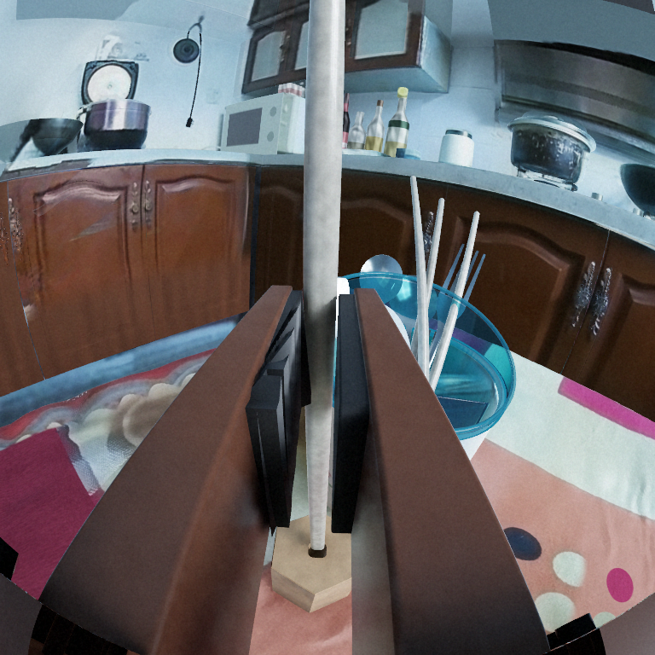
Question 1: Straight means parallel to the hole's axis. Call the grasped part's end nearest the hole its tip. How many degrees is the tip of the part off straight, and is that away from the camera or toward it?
7°, away from the camera

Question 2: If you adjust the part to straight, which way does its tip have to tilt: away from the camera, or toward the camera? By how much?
Toward the camera, 7 degrees

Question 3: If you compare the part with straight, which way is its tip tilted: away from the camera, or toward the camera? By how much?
Away from the camera, 7 degrees

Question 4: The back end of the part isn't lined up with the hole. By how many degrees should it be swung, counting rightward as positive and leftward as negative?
+4°

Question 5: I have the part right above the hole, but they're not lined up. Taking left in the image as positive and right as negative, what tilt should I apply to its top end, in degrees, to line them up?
-4°

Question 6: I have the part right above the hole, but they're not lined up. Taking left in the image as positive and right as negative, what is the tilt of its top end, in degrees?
4°
